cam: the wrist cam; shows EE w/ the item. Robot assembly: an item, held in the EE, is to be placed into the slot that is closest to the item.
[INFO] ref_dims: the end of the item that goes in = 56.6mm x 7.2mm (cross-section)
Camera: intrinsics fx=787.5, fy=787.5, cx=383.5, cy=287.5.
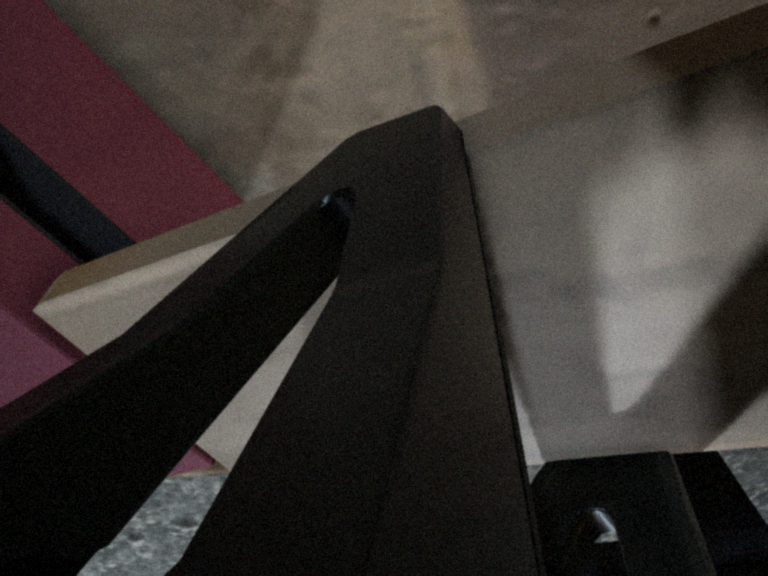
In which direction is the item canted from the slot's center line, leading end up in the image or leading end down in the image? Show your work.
Leading end at (158, 391)
50 mm back along its center line: (375, 348)
If it were straight, that would be at (362, 321)
The difference has a component of 31.0 px down in the image
At about 6.73 px/mm, that's 31.0 / 6.73 = 4.6 mm
Its tail end leans asin(4.6 / 50) = 5° that way, so its leading end points up in the image
Answer: up

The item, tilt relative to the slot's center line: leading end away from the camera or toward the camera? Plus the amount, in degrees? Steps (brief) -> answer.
Leading end at (158, 391)
50 mm back along its center line: (375, 348)
If it were straight, that would be at (362, 321)
The difference has a component of 1.8 px away from the camera
At about 4.26 px/mm, that's 1.8 / 4.26 = 0.4 mm
Its tail end leans asin(0.4 / 50) = 0° that way
Answer: 0 deg
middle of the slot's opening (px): (104, 249)
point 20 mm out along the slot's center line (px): (166, 214)

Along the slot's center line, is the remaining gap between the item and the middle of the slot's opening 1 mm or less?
no
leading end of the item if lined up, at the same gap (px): (125, 237)
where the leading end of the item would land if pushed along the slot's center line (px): (135, 399)
